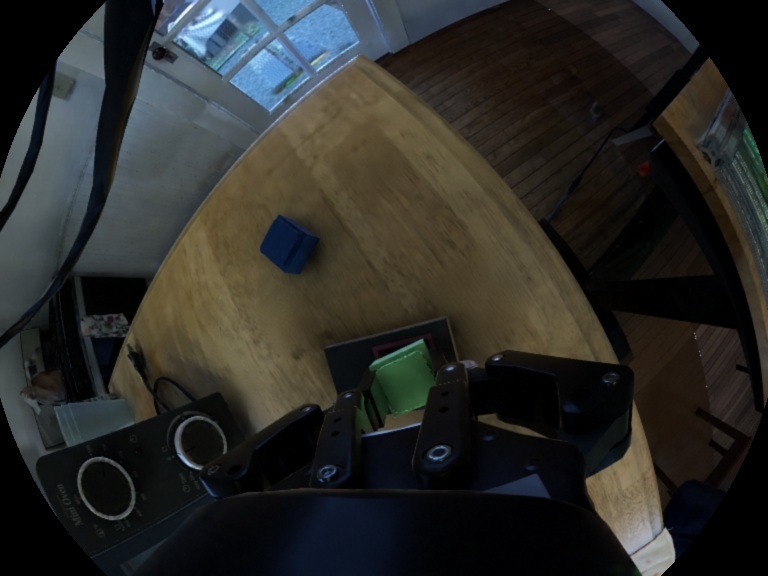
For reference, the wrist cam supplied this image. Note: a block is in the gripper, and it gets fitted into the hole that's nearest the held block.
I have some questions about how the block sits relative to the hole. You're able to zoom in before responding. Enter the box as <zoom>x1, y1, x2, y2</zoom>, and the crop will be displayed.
<zoom>340, 290, 470, 420</zoom>
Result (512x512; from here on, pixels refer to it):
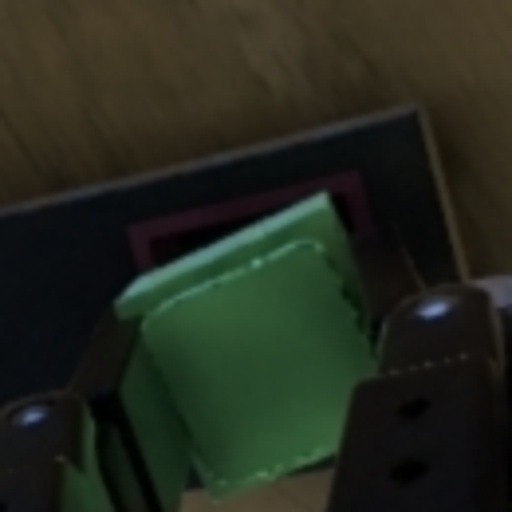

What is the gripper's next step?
Tilt the block's tail end 8° left and 5° down in the image, pivoting on its leading end. Roll it 11° clockwise, as seen from its tail end. Move the block 0.19 cm left. Then slide it straight in.

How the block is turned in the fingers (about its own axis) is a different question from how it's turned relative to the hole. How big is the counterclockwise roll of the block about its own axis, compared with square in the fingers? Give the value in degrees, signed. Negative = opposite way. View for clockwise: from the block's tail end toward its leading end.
9
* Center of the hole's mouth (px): (270, 314)
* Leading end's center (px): (275, 328)
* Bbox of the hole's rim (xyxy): [146, 191, 396, 425]
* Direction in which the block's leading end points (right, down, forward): [0.14, 0.09, 0.99]
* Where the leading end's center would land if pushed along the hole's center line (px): (282, 317)
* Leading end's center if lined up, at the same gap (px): (263, 325)
